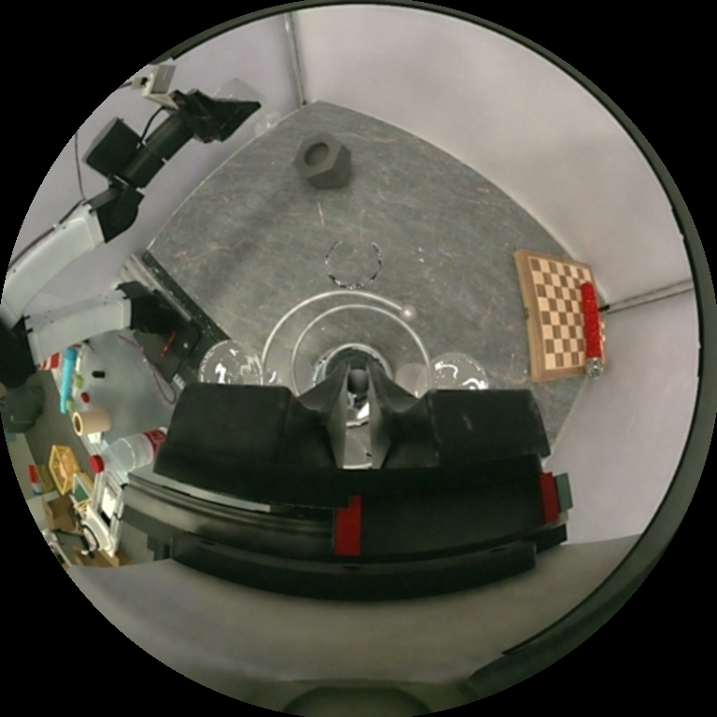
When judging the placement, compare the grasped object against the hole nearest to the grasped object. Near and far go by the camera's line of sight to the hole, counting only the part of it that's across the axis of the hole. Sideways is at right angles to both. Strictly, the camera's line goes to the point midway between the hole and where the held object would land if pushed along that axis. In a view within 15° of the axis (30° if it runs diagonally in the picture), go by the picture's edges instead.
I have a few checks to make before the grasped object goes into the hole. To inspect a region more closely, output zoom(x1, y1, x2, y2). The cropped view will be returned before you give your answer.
zoom(210, 80, 350, 220)
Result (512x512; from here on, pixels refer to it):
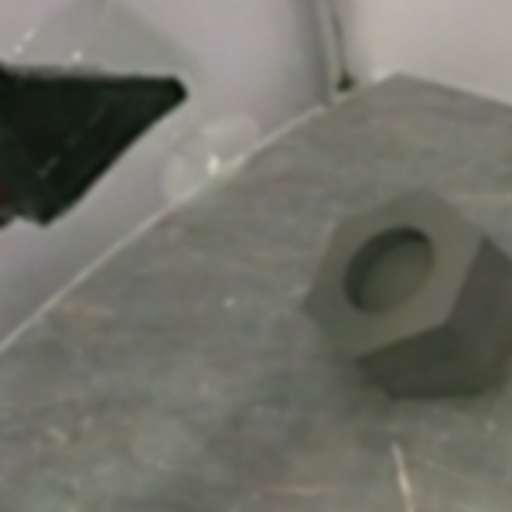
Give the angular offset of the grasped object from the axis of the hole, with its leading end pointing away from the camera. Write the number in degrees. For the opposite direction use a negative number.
-2
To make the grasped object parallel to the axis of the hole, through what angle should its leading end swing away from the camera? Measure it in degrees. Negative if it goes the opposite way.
2
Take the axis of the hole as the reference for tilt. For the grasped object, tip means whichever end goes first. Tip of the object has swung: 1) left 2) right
1
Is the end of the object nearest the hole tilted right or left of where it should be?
left
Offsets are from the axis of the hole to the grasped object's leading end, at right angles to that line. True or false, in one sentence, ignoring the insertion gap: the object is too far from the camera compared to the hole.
True, it is too far from the camera.
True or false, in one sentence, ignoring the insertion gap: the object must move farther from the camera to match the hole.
False, it must not move farther from the camera.
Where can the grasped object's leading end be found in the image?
(212, 160)
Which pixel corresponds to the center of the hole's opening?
(387, 268)
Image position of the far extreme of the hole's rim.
(358, 248)
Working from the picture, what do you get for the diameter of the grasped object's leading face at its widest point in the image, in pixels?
115
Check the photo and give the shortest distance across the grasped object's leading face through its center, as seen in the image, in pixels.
55
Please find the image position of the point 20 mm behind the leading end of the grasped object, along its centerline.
(187, 141)
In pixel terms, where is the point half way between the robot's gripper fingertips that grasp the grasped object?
(132, 67)
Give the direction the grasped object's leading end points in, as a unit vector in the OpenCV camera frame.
[0.34, -0.19, 0.92]
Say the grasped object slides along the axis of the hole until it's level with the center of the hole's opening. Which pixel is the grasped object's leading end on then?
(352, 250)
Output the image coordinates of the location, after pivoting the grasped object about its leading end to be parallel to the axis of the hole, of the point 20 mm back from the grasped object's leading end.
(185, 143)
